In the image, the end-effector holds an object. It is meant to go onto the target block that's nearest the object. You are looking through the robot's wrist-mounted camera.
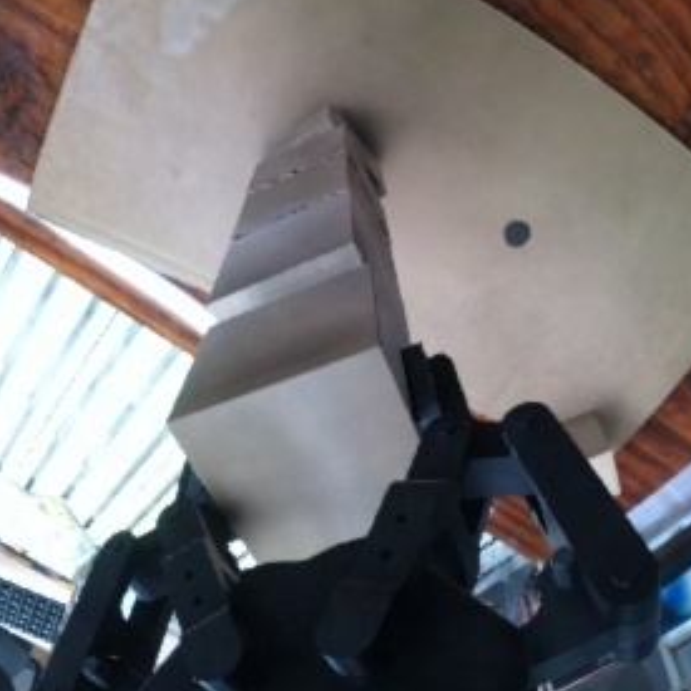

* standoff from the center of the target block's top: 18 mm
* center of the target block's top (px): (314, 342)
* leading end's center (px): (323, 370)
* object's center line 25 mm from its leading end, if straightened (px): (322, 415)
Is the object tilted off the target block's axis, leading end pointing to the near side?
no
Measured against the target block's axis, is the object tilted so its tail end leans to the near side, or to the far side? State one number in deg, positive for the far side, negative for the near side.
-6
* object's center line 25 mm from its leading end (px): (321, 408)
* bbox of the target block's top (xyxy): [203, 240, 418, 426]
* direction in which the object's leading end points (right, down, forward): [0.09, -0.43, 0.90]
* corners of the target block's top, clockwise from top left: (203, 304), (355, 240), (418, 377), (279, 426)
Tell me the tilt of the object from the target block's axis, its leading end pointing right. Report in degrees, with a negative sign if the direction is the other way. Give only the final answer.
+1
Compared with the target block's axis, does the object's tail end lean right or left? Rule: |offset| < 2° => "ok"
ok
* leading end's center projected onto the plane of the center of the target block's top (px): (324, 342)
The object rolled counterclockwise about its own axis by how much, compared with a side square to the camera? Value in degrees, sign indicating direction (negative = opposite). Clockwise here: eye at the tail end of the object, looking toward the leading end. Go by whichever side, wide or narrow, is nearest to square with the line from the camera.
+26
